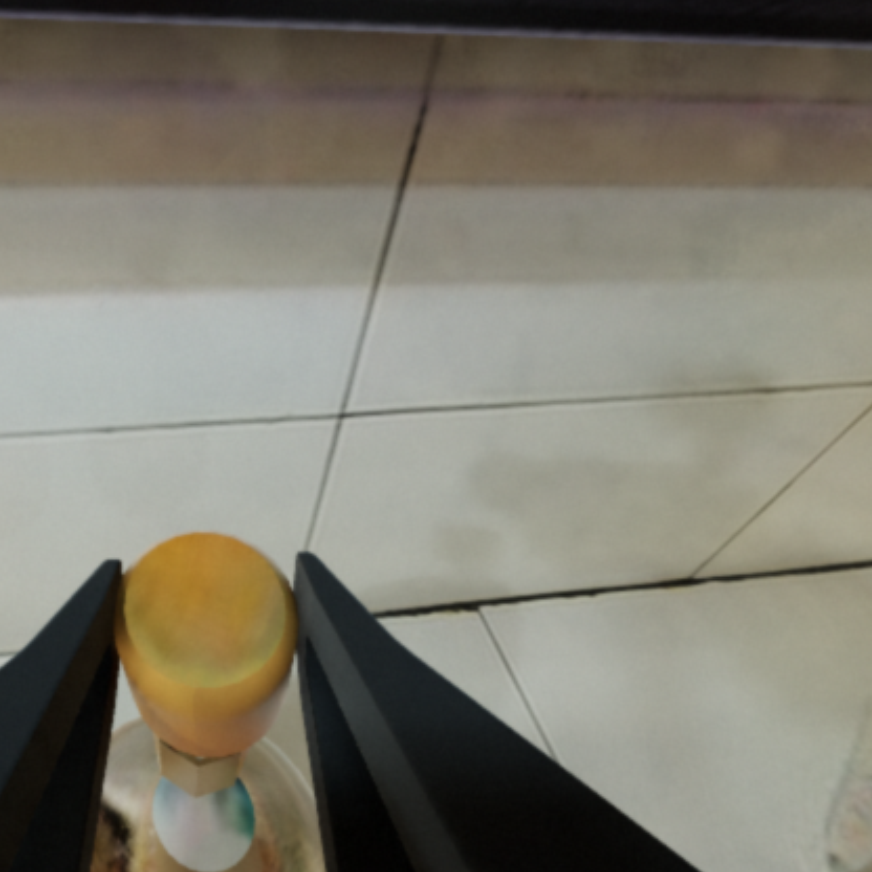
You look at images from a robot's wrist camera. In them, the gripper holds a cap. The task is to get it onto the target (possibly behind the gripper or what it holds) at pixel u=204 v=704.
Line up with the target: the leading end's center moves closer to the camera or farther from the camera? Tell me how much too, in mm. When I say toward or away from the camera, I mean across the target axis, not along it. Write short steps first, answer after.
Leading end at (208, 666), target at (204, 704)
Gap along the axis ≈ 36.6 mm
Pushed straight on, it lands at (202, 730)
Its miss has a component of 26.7 px closer to the camera
Scale that way ≈ 4.22 px/mm
Offset = 26.7 / 4.22 = 6.3 mm
Answer: 6.3 mm farther

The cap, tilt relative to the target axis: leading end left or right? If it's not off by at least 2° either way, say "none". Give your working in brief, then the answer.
Leading end at (208, 666)
20 mm back along its center line: (212, 624)
If it were straight, that would be at (213, 619)
The difference has a component of 0.6 px left
At about 5.32 px/mm, that's 0.6 / 5.32 = 0.1 mm
Its upper end leans asin(0.1 / 20) = 0° that way
Answer: none

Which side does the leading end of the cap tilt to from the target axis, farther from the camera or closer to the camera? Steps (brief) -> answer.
Leading end at (208, 666)
20 mm back along its center line: (212, 624)
If it were straight, that would be at (213, 619)
The difference has a component of 5.5 px closer to the camera
At about 5.08 px/mm, that's 5.5 / 5.08 = 1.1 mm
Its upper end leans asin(1.1 / 20) = 3° that way, so its leading end points farther from the camera
Answer: Farther
